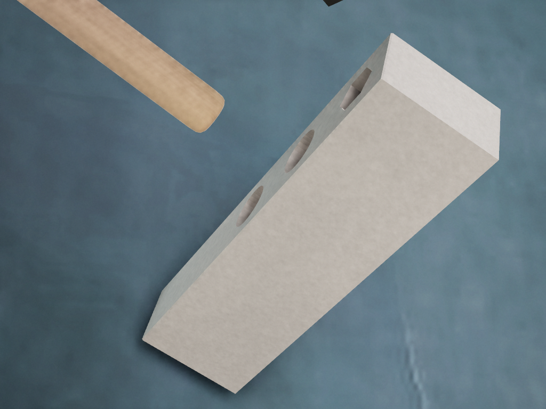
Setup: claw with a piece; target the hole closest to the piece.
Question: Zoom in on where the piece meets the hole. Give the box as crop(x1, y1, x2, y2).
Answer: crop(20, 0, 360, 340)
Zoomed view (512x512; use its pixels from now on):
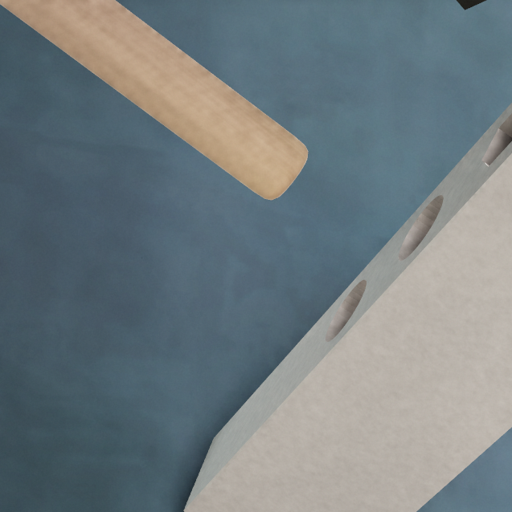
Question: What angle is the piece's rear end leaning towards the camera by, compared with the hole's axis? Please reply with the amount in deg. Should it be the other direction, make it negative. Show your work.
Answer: If it were straight, the piece would be seen about 83° from end-on
It's seen about 82° from end-on
Its rear end leans 83 - 82 = 1° closer to the camera, so its leading end points farther from the camera
So: 1
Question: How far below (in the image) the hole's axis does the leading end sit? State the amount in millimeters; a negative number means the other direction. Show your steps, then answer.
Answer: Leading end at [292, 177], hole at [420, 227]
Gap along the axis ≈ 29.7 mm
Pushed straight in, it lands at [405, 251]
Its miss has a component of 27.7 px down in the image
Scale that way ≈ 4.57 px/mm
Offset = 27.7 / 4.57 = 6.1 mm
So: 6.1
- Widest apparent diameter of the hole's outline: 78 px
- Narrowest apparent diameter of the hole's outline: 17 px
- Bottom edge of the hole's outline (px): [399, 260]
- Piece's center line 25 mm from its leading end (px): [197, 106]
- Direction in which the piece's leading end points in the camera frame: [0.78, 0.57, 0.25]
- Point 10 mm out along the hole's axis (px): [383, 203]
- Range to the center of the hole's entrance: 31.3 cm
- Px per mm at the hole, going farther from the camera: 1.0
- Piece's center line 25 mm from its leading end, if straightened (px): [193, 112]
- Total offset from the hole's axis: 6.1 mm
